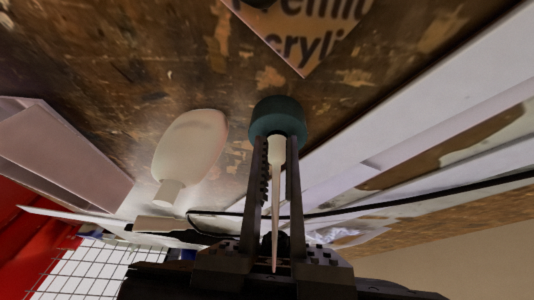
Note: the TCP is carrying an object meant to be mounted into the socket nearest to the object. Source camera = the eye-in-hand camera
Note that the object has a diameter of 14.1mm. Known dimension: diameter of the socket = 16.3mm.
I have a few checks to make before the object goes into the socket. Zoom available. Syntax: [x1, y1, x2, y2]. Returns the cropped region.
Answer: [200, 120, 320, 240]
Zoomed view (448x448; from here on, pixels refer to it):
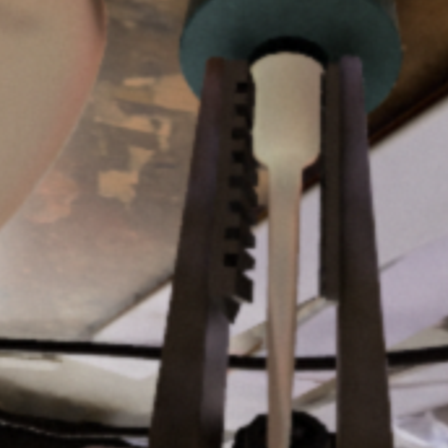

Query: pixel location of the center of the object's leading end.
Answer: [286, 73]

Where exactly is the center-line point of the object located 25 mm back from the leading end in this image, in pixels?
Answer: [284, 193]

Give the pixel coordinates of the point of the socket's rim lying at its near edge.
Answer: [289, 35]

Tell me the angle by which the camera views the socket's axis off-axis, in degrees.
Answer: 44°

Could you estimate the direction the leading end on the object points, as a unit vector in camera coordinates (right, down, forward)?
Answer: [0.05, -0.88, 0.47]

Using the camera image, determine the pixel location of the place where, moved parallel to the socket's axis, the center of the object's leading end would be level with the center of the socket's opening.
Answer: [287, 66]

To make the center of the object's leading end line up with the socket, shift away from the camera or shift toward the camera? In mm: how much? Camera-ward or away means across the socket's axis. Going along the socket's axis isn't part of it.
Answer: away, 0.2 mm

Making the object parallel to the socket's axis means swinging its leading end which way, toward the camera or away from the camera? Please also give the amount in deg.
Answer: away, 14°
